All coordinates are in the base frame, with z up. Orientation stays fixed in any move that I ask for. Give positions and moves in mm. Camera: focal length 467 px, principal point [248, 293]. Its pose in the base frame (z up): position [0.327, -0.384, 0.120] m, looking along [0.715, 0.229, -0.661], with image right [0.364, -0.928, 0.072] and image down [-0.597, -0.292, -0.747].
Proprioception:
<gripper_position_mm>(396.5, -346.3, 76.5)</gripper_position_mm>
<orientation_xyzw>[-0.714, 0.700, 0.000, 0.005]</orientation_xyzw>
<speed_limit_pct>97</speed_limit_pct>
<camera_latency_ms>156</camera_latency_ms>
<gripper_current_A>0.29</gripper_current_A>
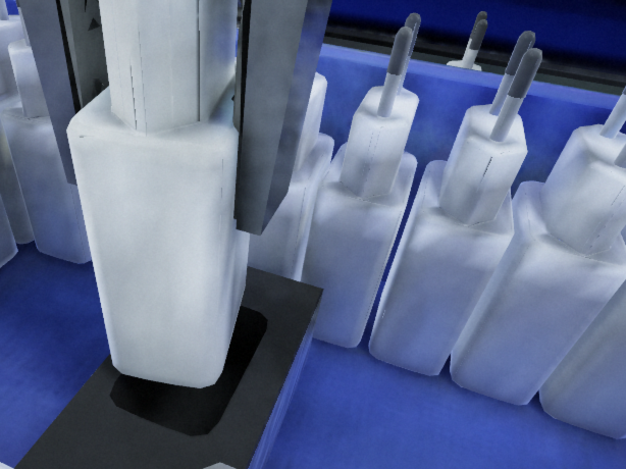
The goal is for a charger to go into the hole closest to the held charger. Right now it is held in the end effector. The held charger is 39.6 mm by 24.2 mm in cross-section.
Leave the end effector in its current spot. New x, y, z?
(396.5, -346.3, 76.5)
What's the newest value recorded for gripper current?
0.29 A
